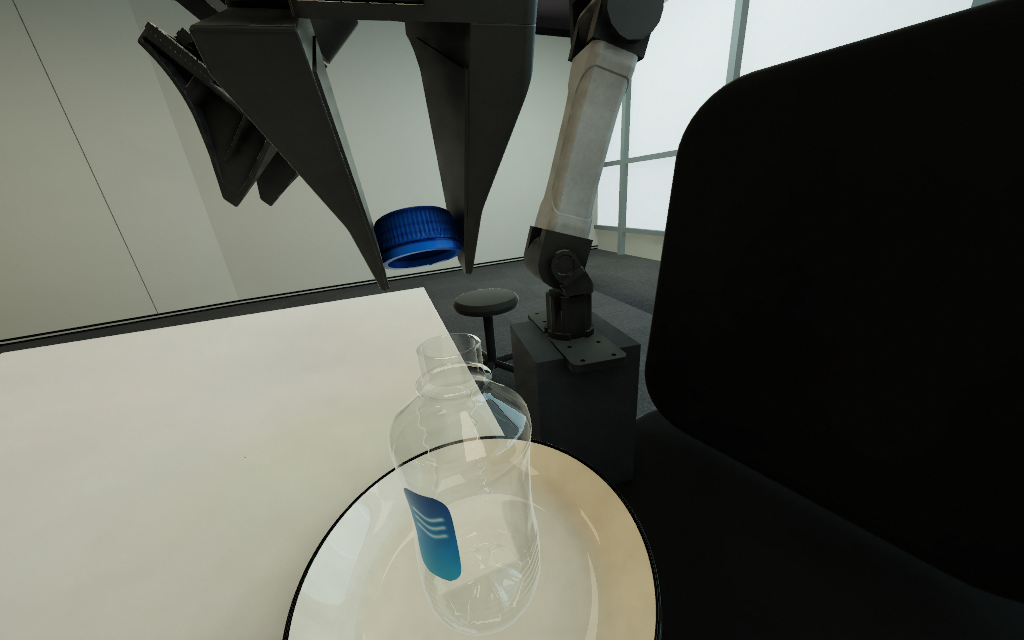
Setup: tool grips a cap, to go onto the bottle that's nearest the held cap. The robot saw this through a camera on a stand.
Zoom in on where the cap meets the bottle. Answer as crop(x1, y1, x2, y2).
crop(320, 210, 520, 410)
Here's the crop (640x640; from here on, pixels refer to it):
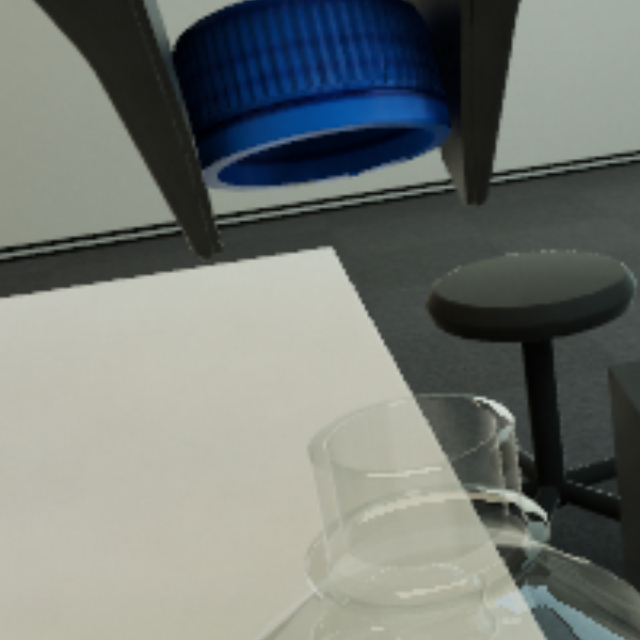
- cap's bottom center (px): [328, 158]
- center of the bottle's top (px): [411, 430]
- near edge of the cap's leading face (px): [317, 130]
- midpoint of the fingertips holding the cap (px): [331, 206]
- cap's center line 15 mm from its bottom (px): [300, 41]
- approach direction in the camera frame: [0.08, 0.93, 0.35]
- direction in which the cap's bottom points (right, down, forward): [0.23, 0.97, 0.02]
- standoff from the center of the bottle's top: 34.9 mm
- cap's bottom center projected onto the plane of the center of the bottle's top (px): [371, 411]

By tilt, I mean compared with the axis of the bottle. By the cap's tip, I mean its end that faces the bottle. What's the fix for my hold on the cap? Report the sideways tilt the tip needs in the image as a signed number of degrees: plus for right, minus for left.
-4°

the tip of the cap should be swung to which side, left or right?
left

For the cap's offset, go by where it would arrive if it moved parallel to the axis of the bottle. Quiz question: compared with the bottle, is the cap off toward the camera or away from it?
Away from it

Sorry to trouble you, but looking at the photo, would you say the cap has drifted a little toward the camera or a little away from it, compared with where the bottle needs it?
away

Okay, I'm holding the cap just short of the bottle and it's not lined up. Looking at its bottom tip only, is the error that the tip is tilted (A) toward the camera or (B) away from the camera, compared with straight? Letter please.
A

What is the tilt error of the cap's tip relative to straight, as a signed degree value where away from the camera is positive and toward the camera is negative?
-20°

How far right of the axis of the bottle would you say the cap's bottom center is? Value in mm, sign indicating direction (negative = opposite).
-4.8

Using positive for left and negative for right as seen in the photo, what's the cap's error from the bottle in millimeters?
+4.8 mm
